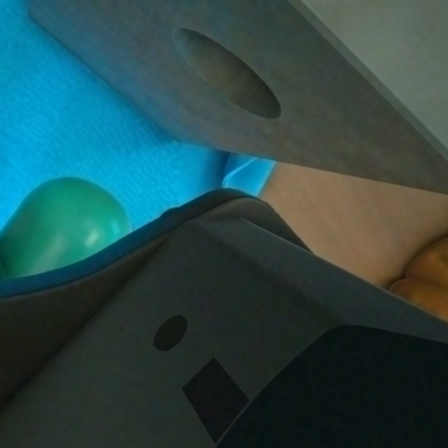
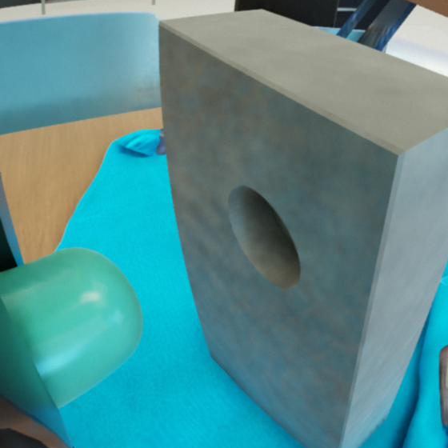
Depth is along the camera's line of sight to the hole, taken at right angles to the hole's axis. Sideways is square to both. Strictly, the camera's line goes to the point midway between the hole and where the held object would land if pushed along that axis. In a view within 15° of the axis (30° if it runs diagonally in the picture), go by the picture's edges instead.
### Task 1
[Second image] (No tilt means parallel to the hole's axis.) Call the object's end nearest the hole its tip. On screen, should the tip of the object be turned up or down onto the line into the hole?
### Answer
up
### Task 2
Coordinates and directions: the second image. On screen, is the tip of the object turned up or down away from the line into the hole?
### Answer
down
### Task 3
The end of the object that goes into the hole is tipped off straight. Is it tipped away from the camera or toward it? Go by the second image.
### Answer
toward
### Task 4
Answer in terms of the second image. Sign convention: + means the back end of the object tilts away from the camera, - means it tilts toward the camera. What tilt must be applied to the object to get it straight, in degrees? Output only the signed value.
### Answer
-4.5
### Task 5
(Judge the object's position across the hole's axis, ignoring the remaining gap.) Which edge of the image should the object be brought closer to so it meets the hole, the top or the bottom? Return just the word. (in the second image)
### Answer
bottom
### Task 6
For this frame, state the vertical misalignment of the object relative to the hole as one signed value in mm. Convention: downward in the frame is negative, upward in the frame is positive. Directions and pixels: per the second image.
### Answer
+1.5 mm
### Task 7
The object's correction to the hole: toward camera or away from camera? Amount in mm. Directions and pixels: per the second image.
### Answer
Toward camera, 1.8 mm.
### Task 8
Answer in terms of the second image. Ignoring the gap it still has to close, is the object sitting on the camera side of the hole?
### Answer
No
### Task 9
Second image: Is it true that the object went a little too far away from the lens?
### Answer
Yes
